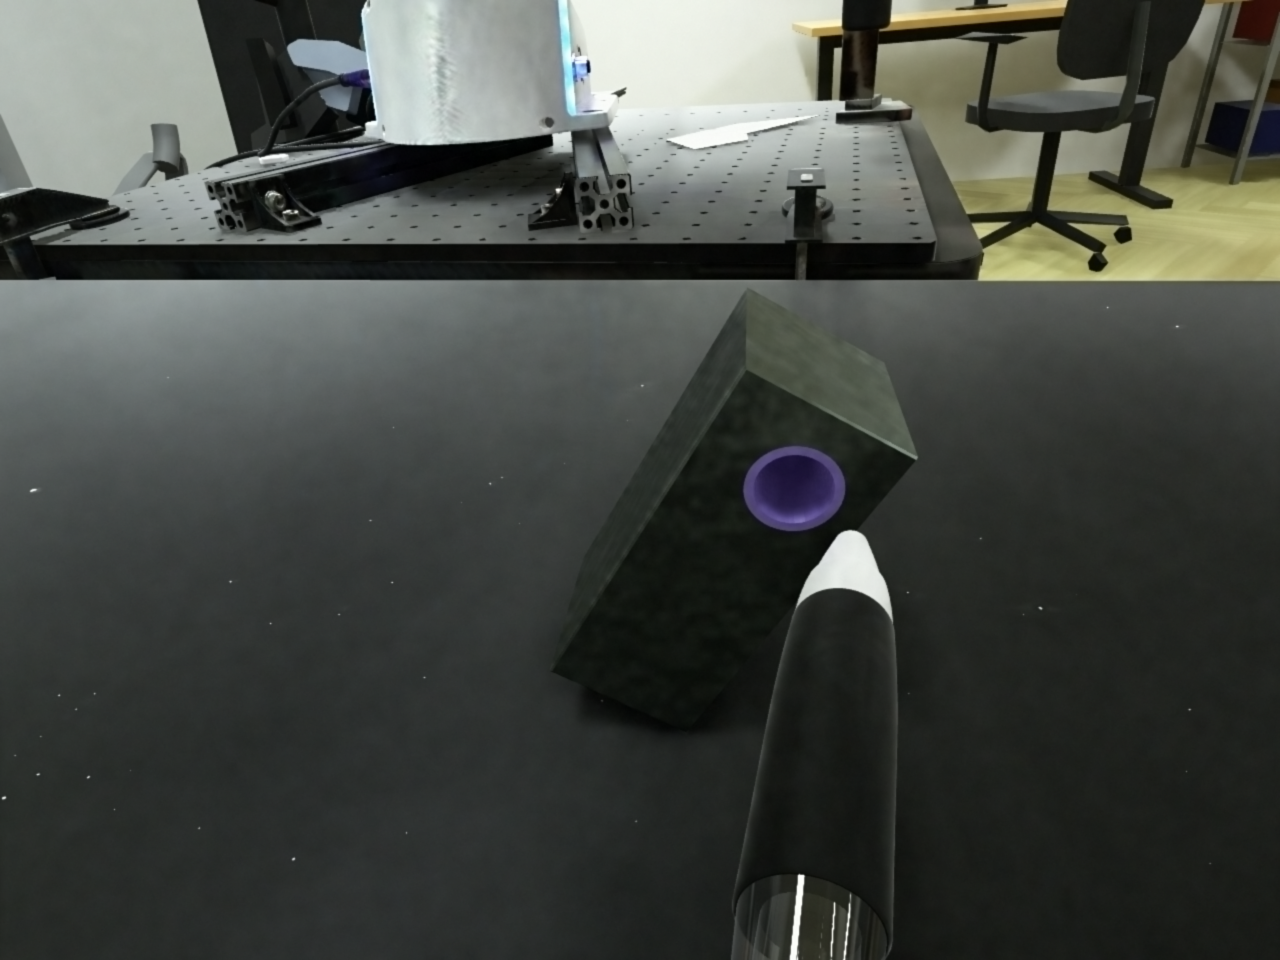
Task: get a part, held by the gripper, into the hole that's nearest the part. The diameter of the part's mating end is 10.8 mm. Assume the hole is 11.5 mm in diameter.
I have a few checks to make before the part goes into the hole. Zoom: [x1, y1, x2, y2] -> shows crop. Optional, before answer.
[580, 430, 1110, 960]
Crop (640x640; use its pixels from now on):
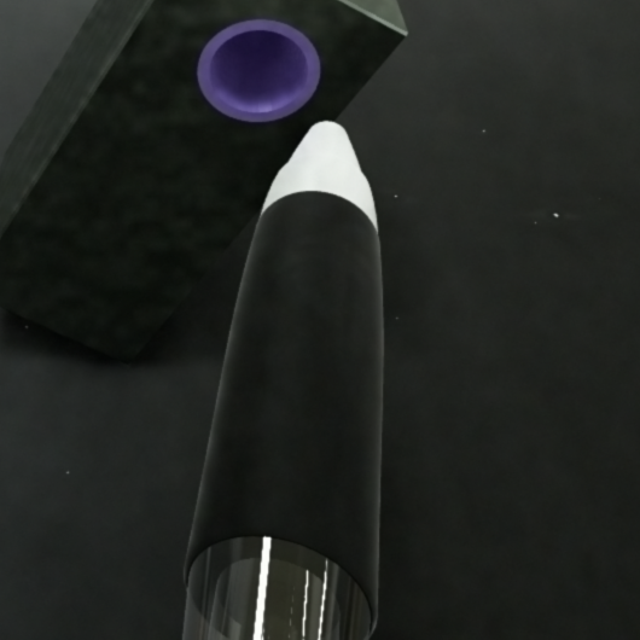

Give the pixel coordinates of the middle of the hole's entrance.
(258, 72)

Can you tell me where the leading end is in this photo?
(327, 137)

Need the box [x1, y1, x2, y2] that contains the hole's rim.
[209, 30, 308, 112]

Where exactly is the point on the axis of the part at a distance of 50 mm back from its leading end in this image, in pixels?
(282, 551)

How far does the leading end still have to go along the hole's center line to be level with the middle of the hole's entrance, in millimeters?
14.4 mm

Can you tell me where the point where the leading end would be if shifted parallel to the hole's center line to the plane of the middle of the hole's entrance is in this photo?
(314, 64)

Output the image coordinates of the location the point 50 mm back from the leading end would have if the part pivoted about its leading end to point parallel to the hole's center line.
(416, 629)

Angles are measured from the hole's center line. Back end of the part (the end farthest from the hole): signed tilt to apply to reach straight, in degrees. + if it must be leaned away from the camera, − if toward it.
8°

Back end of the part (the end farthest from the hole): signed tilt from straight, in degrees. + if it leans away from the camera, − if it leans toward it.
-8°

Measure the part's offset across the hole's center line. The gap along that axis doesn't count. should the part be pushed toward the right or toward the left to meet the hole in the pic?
toward the left

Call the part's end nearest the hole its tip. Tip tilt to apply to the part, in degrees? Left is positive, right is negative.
+8°

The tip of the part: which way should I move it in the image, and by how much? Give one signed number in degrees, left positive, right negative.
8°
